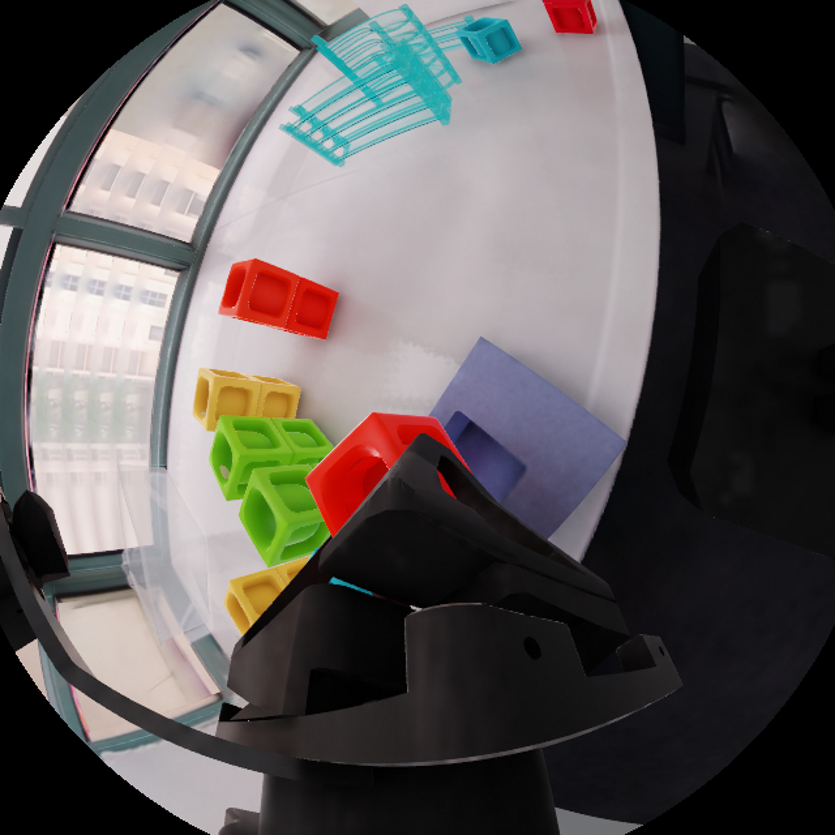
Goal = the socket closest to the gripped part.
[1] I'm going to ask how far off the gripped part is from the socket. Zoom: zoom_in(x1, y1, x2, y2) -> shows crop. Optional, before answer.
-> zoom_in(290, 360, 550, 620)
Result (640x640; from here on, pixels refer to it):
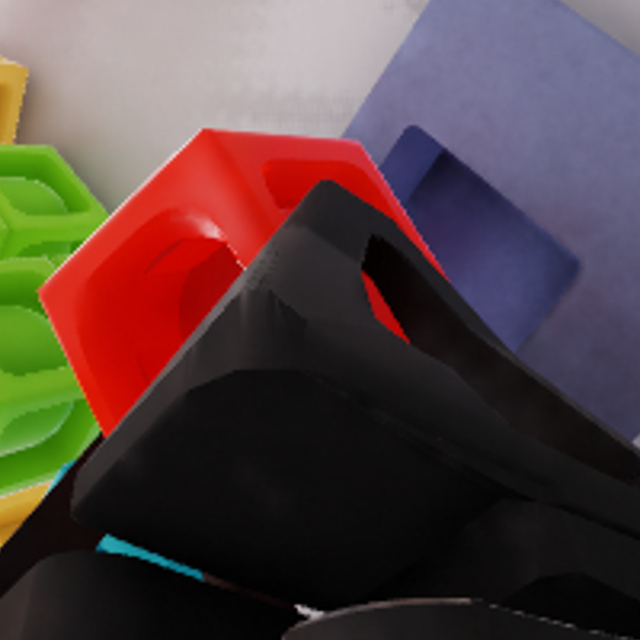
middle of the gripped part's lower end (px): [334, 306]
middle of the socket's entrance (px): [429, 278]
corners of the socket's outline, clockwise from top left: [411, 119], [585, 264], [444, 432], [296, 287]
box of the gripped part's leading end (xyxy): [202, 135, 495, 460]
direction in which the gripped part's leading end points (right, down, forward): [0.52, 0.04, 0.86]
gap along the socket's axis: 24.2 mm
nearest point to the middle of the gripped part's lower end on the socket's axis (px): [374, 295]
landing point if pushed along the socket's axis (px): [393, 289]

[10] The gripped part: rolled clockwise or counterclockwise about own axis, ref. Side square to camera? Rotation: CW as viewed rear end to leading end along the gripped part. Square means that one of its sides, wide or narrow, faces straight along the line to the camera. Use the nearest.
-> counterclockwise

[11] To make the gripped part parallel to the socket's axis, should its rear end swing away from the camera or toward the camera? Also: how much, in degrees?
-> away, 0.8°

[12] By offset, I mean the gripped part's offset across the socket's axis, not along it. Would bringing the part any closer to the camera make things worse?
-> No

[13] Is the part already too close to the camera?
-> No

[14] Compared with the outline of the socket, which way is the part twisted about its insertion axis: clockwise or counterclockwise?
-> It's twisted clockwise.

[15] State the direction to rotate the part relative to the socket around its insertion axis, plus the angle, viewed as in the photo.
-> counterclockwise, 16.7°
